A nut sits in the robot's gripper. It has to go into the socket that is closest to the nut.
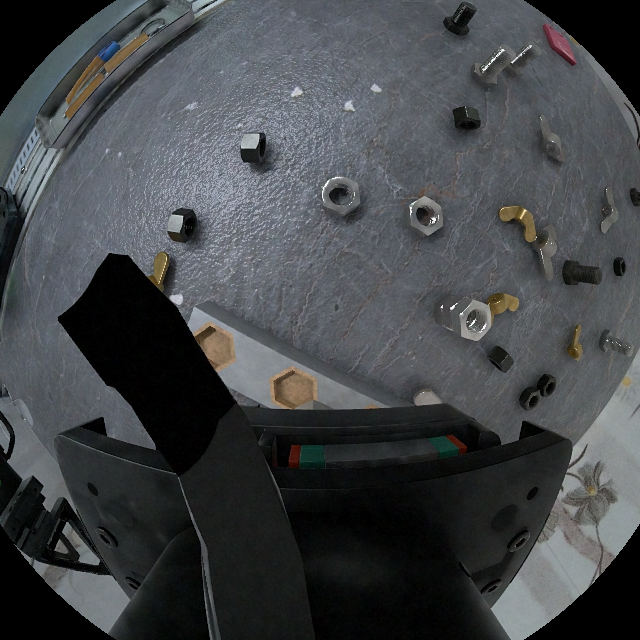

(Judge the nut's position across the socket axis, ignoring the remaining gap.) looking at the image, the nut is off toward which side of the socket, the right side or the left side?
the right side
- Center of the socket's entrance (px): [293, 390]
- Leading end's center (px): [313, 420]
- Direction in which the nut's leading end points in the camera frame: [-0.01, -0.18, 0.98]
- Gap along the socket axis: 30.3 mm
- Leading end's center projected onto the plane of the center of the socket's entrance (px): [314, 393]
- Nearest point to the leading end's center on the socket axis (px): [288, 416]
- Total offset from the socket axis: 13.5 mm
